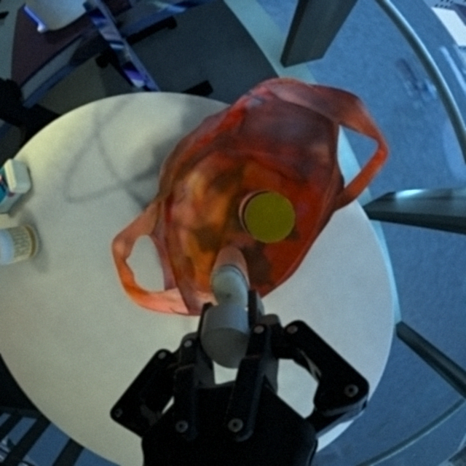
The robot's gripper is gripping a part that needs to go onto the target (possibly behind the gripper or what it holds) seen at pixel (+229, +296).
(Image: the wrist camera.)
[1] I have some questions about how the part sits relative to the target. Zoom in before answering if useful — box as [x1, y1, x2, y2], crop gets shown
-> [180, 250, 300, 370]
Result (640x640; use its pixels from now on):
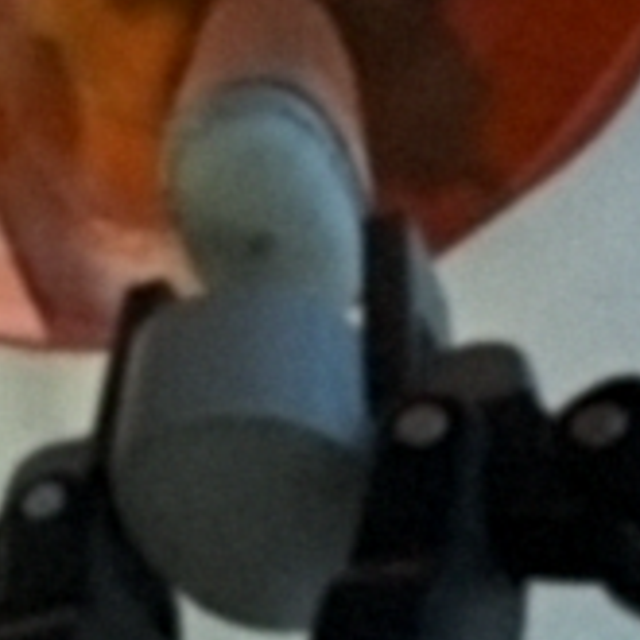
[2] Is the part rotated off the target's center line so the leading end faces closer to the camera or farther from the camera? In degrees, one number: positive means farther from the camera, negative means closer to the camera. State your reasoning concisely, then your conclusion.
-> Leading end at (274, 411)
20 mm back along its center line: (269, 532)
If it were straight, that would be at (270, 497)
The difference has a component of 39.5 px farther from the camera
At about 6.98 px/mm, that's 39.5 / 6.98 = 5.7 mm
Its tail end leans asin(5.7 / 20) = 17° that way, so its leading end points closer to the camera
=> -17
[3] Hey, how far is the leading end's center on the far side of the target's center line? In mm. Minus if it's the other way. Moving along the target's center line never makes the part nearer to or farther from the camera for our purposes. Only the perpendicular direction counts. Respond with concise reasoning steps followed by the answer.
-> Leading end at (274, 411), target at (265, 247)
Gap along the axis ≈ 34.9 mm
Pushed straight on, it lands at (279, 298)
Its miss has a component of 49.5 px farther from the camera
Scale that way ≈ 5.98 px/mm
Offset = 49.5 / 5.98 = 8.3 mm
=> 8.3
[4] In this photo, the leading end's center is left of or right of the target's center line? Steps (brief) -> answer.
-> Leading end at (274, 411), target at (265, 247)
Gap along the axis ≈ 34.9 mm
Pushed straight on, it lands at (279, 298)
Its miss has a component of 16.8 px right
Scale that way ≈ 6.62 px/mm
Offset = 16.8 / 6.62 = 2.5 mm
=> Right
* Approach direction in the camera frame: [0.02, -0.12, 0.99]
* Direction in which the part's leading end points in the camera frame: [0.02, -0.40, 0.92]
